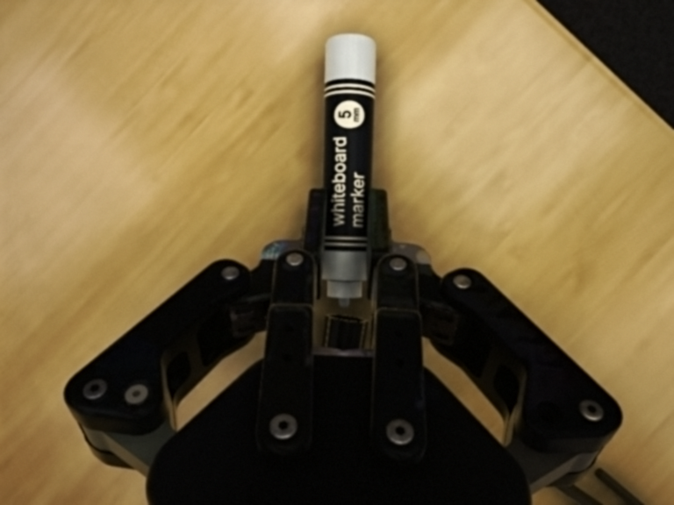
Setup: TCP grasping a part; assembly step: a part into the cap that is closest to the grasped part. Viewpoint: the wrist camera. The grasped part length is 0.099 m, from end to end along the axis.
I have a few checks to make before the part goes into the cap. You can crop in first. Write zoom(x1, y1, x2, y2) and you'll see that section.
zoom(260, 200, 430, 370)
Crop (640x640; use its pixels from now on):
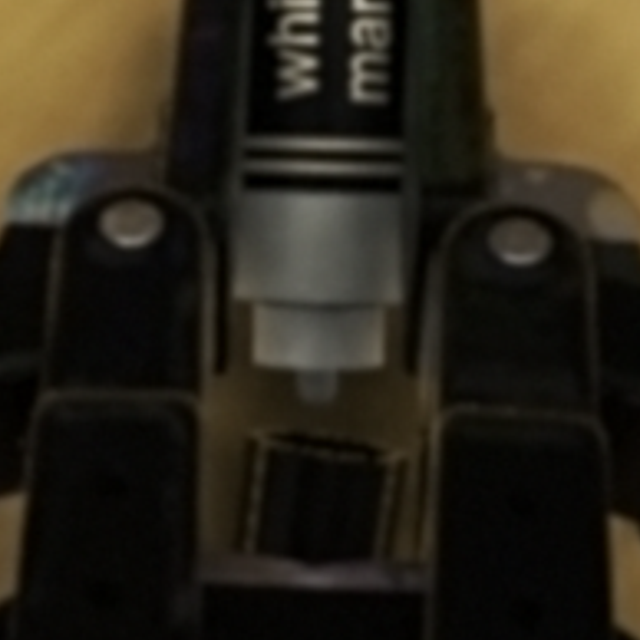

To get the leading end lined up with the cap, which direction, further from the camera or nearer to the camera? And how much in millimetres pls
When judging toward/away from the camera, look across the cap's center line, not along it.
Can't tell exactly from this view: probably between 1.0 mm nearer and 10.0 mm further. A closer look or another angle would help.

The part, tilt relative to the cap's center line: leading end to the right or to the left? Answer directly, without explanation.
Right

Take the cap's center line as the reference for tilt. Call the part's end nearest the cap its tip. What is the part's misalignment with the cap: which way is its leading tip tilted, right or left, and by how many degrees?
Right, 6.6 degrees
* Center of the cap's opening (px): (327, 444)
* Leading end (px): (316, 405)
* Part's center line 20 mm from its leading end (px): (322, 204)
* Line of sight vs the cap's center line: 82.7 deg
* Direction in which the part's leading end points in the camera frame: [-0.03, 1.00, 0.01]
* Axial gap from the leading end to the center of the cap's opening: 3.9 mm
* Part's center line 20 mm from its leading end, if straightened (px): (345, 206)
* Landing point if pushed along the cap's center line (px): (311, 444)
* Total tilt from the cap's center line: 6.6 deg
